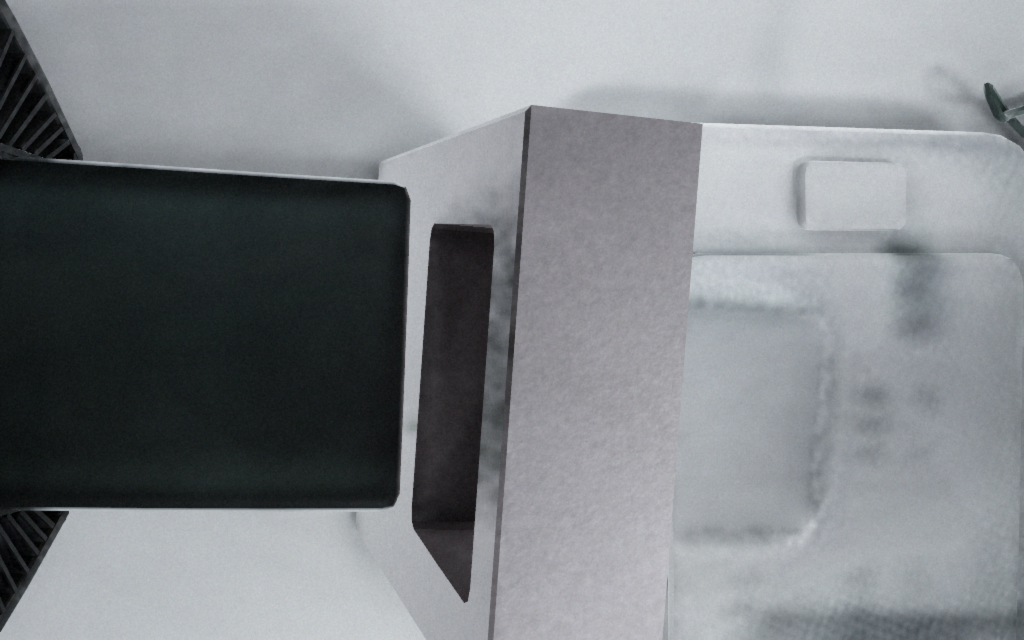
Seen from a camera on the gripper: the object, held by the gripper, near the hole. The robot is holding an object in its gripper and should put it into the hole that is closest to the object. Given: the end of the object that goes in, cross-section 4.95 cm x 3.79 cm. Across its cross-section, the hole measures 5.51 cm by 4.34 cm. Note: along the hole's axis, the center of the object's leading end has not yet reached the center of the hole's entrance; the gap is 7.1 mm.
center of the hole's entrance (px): [447, 396]
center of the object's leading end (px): [398, 345]
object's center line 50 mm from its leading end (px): [73, 334]
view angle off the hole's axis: 76.8°
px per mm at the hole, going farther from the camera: 1.5
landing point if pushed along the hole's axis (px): [442, 347]
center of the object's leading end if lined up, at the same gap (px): [403, 394]
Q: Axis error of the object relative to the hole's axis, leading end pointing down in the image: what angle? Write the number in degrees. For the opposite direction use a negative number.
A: -1.0
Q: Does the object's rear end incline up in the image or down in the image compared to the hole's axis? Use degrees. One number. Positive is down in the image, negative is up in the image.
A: 1.0
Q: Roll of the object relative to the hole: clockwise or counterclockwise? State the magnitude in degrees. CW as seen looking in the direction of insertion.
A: counterclockwise, 5.7°
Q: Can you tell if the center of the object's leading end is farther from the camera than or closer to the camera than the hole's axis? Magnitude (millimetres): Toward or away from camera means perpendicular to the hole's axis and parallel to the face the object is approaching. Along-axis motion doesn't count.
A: farther, 6 mm
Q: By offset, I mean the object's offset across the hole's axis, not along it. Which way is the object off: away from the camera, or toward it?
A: away
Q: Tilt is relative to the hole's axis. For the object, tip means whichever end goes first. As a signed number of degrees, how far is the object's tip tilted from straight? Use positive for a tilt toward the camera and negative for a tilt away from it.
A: +6.1°
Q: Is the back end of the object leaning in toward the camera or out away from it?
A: away
